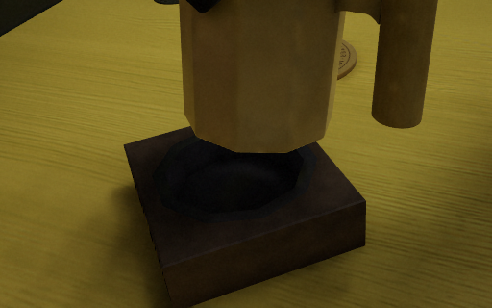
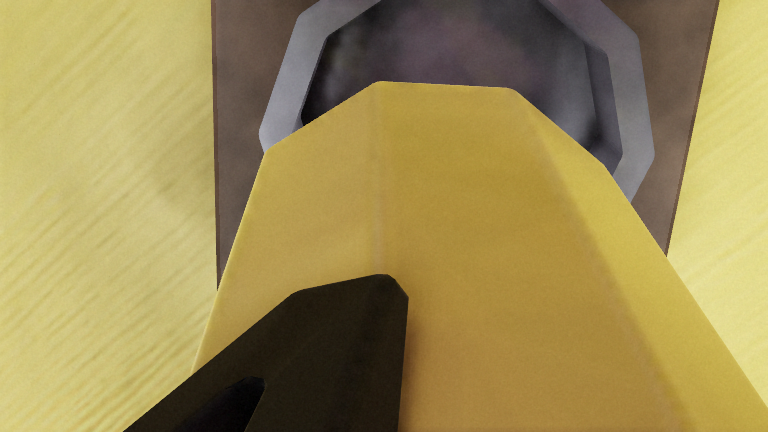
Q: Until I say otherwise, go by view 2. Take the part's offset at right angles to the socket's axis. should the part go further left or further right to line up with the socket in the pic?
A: further right
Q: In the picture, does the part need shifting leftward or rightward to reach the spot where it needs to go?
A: It needs shifting rightward.
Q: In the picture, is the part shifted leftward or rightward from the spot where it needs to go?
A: It's shifted leftward.
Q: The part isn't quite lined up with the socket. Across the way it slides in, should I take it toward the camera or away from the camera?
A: toward
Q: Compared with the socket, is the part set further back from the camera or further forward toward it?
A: Further back
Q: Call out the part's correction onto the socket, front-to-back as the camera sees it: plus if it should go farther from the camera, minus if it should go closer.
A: -12.5 mm
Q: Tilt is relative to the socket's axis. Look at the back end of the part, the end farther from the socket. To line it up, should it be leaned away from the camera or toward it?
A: Toward it
